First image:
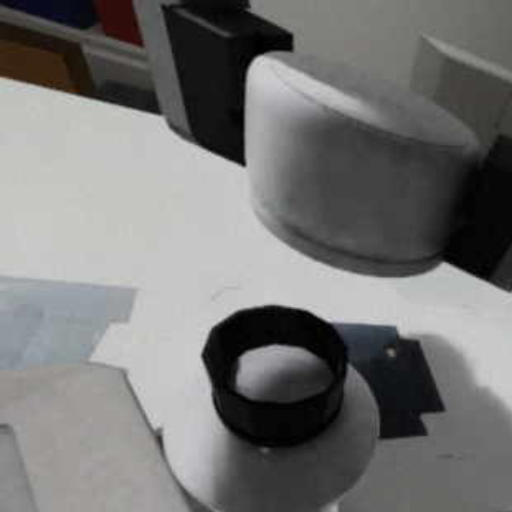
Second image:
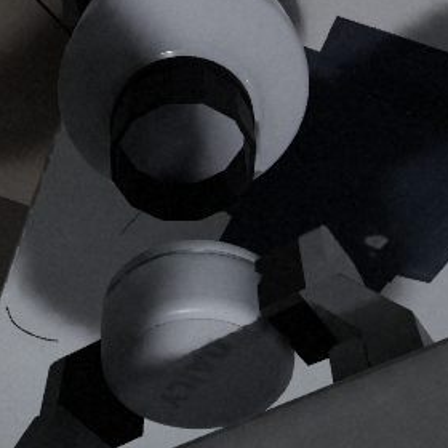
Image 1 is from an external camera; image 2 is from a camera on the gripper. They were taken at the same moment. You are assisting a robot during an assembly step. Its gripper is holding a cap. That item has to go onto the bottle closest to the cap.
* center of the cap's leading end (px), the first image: (356, 218)
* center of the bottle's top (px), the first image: (280, 350)
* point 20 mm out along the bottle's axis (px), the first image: (278, 283)
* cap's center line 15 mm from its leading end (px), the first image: (373, 127)
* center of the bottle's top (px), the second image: (182, 163)
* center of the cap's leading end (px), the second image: (195, 310)
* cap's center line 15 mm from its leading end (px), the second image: (196, 361)
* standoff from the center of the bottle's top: 30.9 mm
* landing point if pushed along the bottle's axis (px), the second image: (192, 223)
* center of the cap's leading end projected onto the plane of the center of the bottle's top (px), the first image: (338, 328)
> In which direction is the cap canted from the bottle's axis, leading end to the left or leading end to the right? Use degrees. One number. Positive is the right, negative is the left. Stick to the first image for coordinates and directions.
0
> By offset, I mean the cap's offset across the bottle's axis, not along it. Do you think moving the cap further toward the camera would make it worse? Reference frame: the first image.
No
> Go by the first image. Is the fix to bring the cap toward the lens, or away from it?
Toward the lens, 11.0 mm.
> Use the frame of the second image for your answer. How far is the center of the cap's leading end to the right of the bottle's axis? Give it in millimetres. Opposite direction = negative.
+2.1
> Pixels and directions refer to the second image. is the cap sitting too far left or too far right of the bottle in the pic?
too far right
